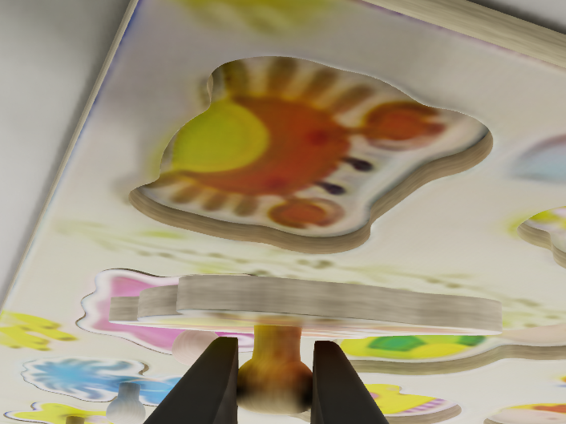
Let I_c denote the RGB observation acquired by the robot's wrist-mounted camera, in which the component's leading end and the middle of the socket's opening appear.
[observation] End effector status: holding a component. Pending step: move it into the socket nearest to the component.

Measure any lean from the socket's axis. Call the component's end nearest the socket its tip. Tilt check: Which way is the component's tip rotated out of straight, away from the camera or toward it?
The tip is rotated 14.6° toward the camera.

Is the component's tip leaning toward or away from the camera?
It's leaning toward the camera.

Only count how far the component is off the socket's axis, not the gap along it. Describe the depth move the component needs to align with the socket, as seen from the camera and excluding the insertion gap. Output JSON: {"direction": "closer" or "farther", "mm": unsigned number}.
{"direction": "farther", "mm": 1.8}
